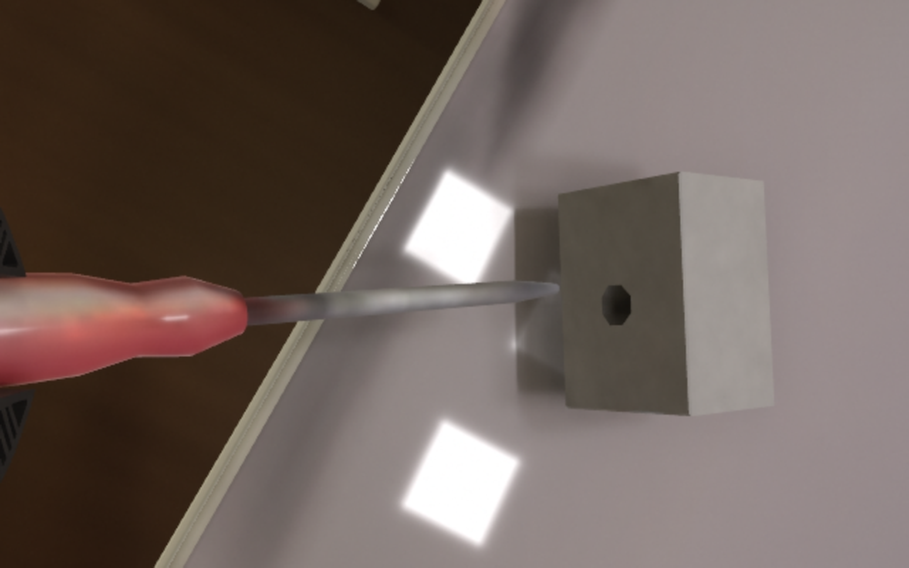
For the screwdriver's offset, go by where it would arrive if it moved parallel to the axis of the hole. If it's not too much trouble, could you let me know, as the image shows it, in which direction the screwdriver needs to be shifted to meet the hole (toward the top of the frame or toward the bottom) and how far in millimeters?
Toward the bottom of the frame, 5 mm

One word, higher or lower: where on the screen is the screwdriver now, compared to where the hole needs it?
higher

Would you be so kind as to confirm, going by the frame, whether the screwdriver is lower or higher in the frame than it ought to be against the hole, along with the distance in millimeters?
Higher, 5 mm

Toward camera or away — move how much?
1 mm away from the camera.

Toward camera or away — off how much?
1 mm toward the camera.

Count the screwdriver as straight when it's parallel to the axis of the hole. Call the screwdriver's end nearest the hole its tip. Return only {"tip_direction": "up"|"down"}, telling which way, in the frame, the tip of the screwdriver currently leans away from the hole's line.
{"tip_direction": "up"}

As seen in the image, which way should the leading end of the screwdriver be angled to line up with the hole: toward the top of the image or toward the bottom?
bottom

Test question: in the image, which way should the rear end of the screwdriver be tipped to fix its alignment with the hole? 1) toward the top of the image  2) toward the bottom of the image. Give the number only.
1
